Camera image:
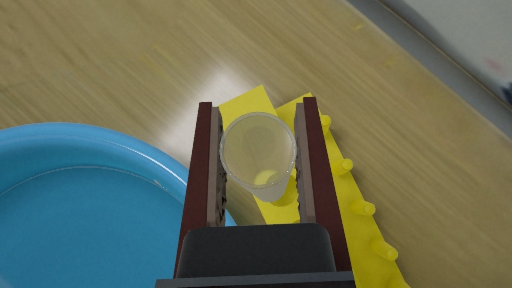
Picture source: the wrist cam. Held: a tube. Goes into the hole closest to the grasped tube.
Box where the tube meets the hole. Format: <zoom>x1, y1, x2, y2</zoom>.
<zoom>230, 140, 330, 240</zoom>
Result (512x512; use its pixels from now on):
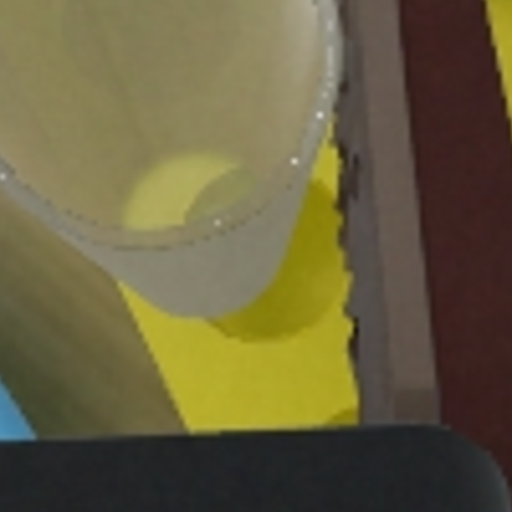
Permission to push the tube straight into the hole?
No. Swing the tube's tail end 2° down in the image, pivoting on its leading end. Shift the tube 7.4 mm right and 2.0 mm down in the image. Then slide it straight in.
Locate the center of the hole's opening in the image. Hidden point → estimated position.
[265, 253]
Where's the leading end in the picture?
[200, 235]
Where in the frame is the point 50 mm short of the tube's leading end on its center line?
[192, 212]
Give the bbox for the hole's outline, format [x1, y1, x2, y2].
[175, 162, 356, 344]
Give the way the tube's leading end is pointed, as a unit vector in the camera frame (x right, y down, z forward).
[0.04, 0.12, 0.99]
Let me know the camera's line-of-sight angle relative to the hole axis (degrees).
0°
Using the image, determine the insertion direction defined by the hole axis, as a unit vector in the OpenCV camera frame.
[0.05, 0.07, 1.00]
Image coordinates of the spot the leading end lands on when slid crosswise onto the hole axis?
[265, 253]
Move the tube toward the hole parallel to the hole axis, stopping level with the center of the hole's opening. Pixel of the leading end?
[203, 236]
